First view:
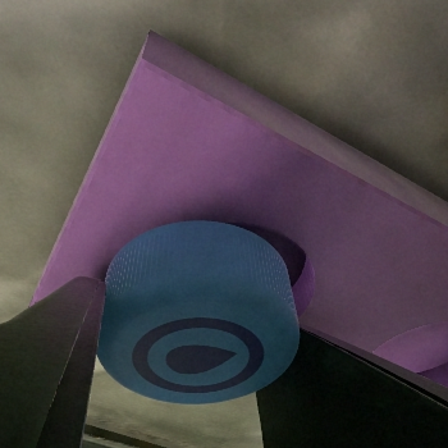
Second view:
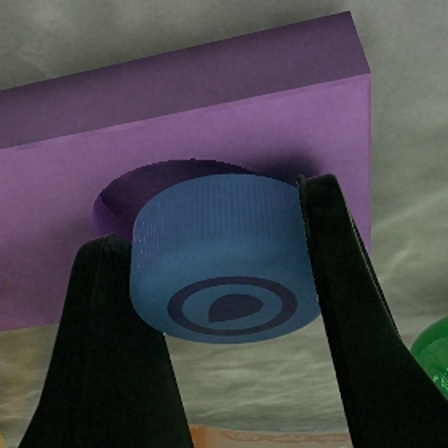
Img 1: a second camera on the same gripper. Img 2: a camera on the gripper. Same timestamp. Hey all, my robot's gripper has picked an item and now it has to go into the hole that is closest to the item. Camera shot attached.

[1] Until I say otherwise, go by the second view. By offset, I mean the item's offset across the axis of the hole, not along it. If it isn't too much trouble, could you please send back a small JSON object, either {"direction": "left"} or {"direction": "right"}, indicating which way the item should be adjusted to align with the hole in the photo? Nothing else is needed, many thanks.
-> {"direction": "left"}

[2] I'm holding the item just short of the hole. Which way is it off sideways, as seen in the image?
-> Right.

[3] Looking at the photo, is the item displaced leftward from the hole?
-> No
